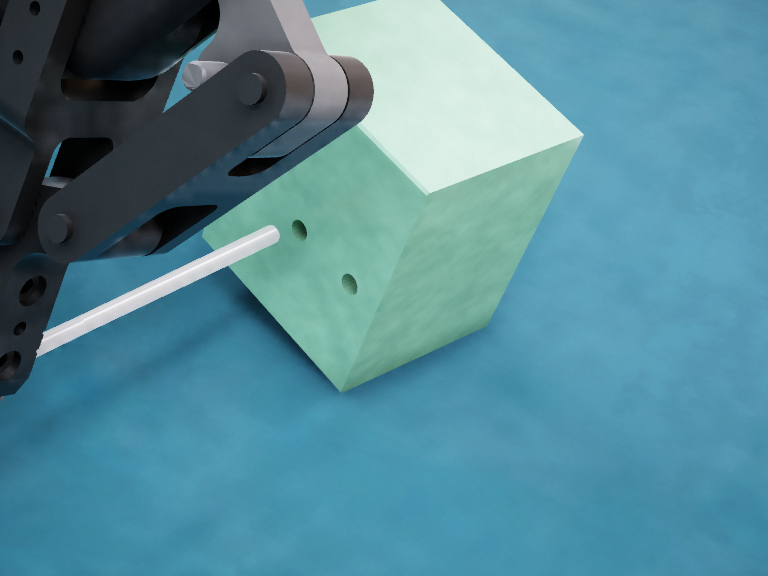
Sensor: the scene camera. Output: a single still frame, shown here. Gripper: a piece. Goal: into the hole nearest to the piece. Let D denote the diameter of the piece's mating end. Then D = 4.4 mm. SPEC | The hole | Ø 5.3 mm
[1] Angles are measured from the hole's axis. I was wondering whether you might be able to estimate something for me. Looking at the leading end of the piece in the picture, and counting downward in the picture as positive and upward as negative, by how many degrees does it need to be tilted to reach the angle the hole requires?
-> +4°

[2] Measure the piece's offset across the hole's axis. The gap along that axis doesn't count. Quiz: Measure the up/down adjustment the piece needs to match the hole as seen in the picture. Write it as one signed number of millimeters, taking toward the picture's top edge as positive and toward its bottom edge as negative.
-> -1.5 mm

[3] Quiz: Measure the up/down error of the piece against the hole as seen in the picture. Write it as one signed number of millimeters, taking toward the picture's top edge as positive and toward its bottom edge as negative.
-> +1.5 mm

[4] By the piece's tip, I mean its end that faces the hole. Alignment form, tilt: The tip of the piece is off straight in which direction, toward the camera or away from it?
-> The tip is off straight by 5° away from the camera.

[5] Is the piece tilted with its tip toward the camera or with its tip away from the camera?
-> It's tilted 5° with its tip away from the camera.
